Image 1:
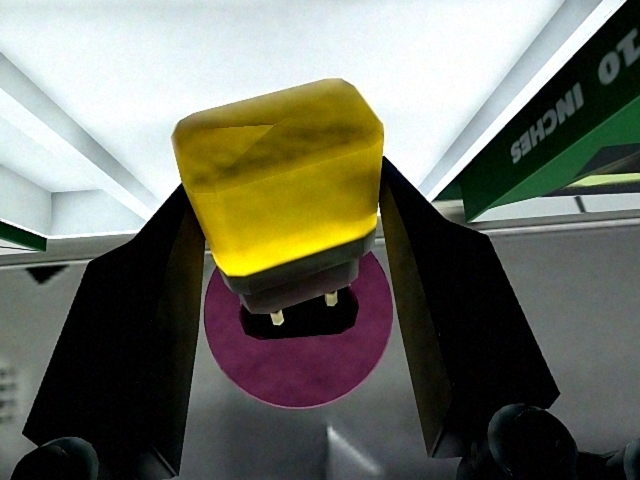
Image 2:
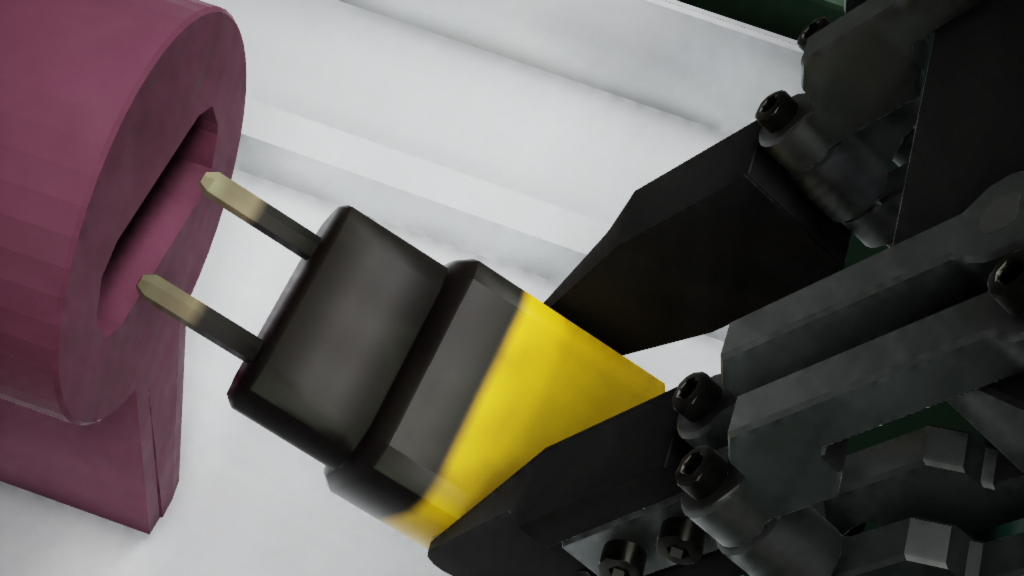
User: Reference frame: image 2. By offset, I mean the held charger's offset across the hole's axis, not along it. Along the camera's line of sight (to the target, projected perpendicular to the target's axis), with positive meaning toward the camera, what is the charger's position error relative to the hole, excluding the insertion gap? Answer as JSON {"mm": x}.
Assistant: {"mm": 2.4}

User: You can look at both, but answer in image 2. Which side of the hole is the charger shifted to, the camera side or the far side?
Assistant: The camera side, 2.4 mm.

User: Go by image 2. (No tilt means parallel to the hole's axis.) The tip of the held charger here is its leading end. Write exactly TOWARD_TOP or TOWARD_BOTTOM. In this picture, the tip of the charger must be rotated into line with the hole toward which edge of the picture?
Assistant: TOWARD_BOTTOM

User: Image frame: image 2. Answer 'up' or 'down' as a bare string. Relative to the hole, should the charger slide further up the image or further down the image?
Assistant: up

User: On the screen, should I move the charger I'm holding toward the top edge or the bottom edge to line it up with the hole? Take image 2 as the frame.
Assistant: top

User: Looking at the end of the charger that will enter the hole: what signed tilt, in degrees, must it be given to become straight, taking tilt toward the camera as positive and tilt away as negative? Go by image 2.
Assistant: -20.9°

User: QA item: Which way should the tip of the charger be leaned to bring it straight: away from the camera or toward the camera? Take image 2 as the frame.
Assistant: The tip should be leaned 20.9° away from the camera.
